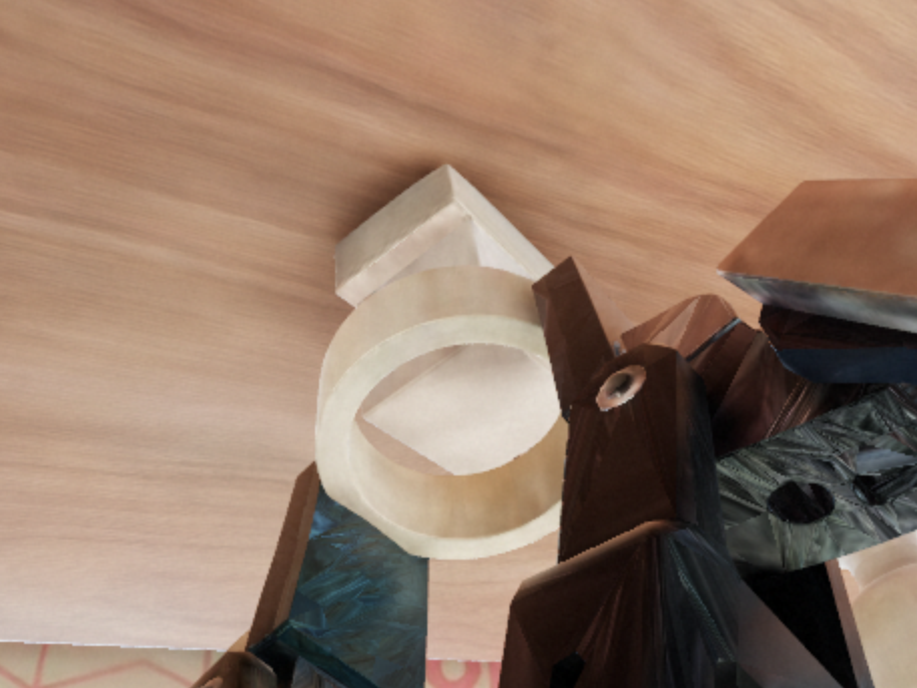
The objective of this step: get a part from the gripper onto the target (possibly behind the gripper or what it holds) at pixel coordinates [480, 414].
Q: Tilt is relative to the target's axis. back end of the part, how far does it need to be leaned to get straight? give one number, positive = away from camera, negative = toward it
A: +13°
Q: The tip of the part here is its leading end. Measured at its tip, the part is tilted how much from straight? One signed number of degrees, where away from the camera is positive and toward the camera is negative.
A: +13°
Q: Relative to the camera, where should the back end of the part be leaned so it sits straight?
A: Away from the camera
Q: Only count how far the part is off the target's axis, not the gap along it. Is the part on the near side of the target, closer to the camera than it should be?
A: Yes
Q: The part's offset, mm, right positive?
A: -2 mm
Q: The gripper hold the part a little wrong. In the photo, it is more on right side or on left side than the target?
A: Left side
